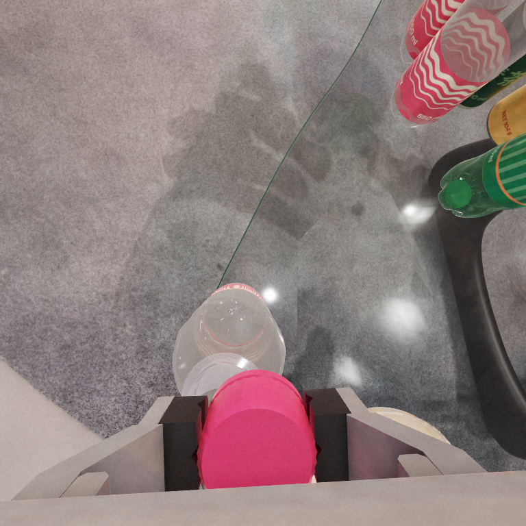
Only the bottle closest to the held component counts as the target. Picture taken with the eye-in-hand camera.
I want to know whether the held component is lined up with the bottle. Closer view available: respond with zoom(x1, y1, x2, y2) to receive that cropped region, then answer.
zoom(110, 286, 350, 526)
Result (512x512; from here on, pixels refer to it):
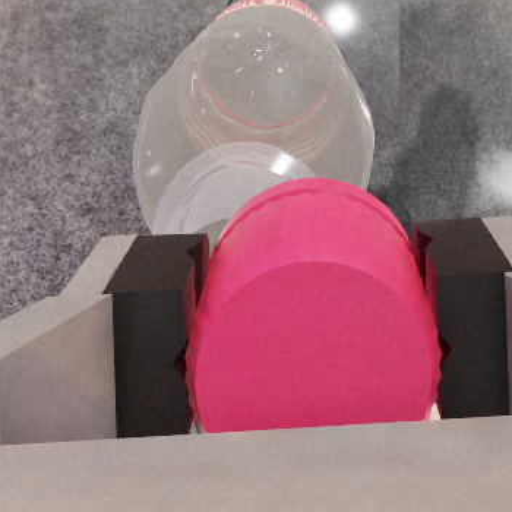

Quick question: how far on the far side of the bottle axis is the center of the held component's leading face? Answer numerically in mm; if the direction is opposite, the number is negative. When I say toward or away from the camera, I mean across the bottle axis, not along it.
-3.2

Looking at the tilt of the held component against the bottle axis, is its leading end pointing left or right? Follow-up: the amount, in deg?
Right, 3°

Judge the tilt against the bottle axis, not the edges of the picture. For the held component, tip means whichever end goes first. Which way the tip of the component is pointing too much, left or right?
It points too much to the right.

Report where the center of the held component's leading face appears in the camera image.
x=313, y=282

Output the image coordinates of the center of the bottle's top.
x=236, y=287

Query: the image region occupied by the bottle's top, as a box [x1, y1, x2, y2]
[151, 204, 318, 371]

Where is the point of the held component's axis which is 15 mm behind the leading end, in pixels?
x=313, y=353

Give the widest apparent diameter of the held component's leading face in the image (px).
212 px

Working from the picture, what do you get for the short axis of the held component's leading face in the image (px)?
207 px

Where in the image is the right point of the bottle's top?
x=319, y=286

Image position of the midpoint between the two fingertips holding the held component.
x=312, y=269

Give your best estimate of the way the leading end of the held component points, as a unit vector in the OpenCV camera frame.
[-0.03, 0.00, 1.00]

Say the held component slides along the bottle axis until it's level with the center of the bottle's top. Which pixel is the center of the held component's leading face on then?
x=311, y=265
